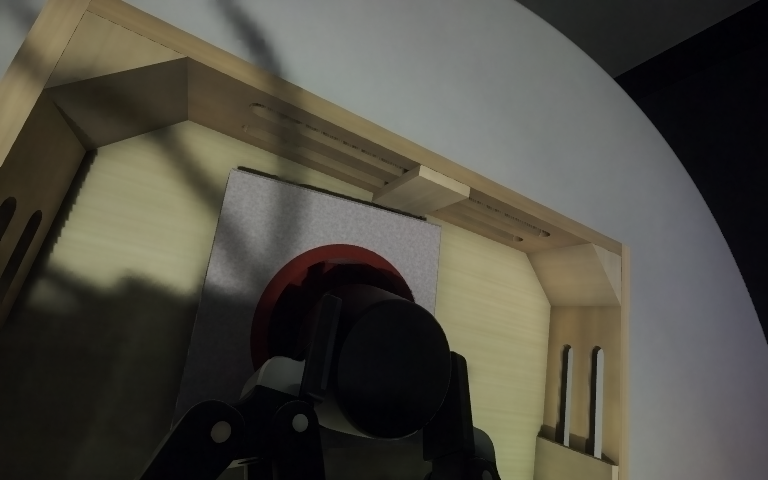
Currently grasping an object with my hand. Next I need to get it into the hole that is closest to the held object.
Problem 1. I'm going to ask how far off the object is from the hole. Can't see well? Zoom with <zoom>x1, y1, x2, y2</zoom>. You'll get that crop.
<zoom>200, 140, 540, 480</zoom>
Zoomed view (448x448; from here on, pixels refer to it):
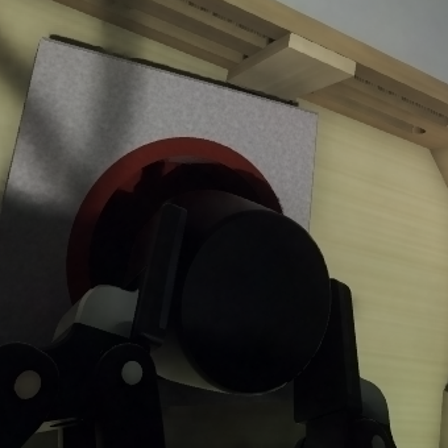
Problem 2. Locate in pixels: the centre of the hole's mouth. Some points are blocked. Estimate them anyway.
(190,253)
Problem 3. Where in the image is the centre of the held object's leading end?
(206,282)
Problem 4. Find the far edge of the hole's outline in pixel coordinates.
(271,274)
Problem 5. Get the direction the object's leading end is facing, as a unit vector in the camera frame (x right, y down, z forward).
[-0.45, 0.15, 0.88]
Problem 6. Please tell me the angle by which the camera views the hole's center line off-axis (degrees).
22°
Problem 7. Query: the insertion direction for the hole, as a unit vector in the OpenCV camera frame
[-0.47, 0.16, 0.87]
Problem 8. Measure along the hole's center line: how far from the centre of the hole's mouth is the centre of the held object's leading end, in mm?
1.8 mm
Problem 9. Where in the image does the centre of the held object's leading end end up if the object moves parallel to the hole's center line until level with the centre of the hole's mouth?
(204,281)
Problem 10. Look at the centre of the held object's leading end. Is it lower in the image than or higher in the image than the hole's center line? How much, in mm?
lower, 7.9 mm
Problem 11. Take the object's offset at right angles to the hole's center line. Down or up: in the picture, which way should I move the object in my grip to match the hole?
up
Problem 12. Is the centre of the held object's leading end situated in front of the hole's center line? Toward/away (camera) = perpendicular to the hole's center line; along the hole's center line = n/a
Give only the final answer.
no
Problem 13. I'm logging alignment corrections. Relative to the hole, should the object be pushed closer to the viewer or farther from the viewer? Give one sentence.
It should be pushed closer to the viewer.
